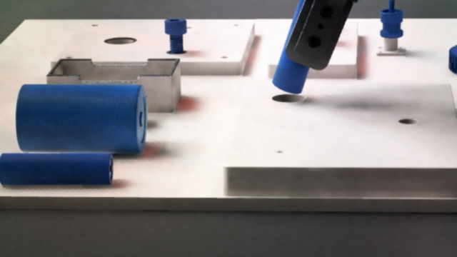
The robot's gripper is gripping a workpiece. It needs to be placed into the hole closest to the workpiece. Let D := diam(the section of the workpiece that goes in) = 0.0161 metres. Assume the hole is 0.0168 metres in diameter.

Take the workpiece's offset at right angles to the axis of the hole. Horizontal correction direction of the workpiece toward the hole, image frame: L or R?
R

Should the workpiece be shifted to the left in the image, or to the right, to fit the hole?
It should be shifted to the right.

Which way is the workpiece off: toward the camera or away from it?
Toward the camera, 3.3 mm.

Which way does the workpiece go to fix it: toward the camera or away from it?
Away from the camera, 3.3 mm.

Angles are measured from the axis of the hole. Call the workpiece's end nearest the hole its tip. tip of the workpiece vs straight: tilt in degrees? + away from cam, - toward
+2.8°

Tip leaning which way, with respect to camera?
Away from the camera.

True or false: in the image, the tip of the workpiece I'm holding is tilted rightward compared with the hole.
False
